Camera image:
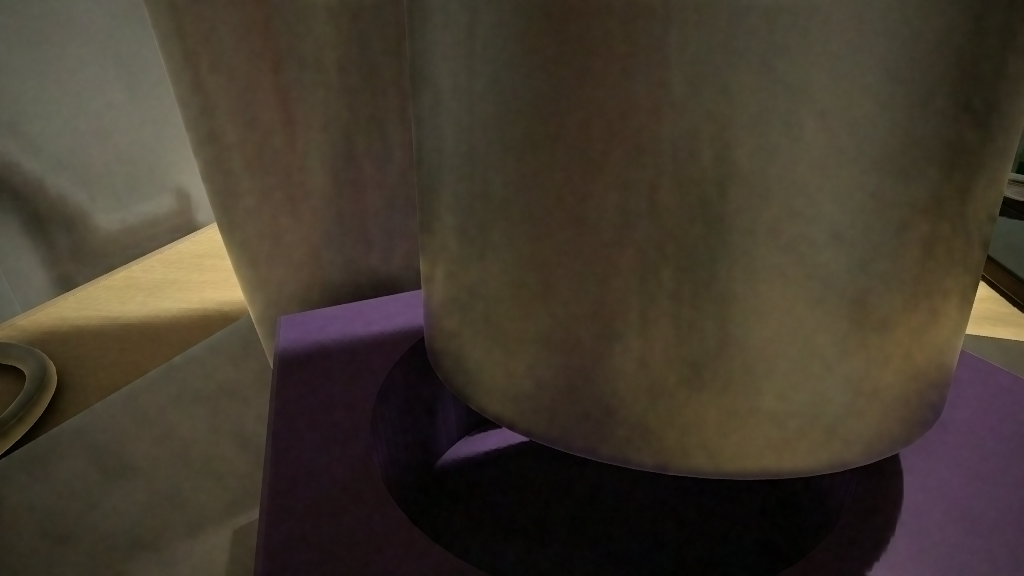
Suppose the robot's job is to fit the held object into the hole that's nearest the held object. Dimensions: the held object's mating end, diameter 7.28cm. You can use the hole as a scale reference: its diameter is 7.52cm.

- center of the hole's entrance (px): (598, 387)
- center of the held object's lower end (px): (655, 344)
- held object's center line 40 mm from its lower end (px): (678, 74)
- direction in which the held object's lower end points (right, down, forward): [0.00, 0.96, 0.29]
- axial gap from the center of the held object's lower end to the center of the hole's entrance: 8.9 mm
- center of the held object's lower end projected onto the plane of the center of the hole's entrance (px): (651, 389)
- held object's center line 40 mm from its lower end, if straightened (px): (677, 74)
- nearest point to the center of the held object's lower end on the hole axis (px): (599, 342)

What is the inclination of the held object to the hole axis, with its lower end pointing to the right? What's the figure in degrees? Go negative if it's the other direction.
-1

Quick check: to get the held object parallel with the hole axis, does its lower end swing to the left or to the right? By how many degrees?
right, 1°

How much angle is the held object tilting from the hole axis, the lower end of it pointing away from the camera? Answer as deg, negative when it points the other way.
-10
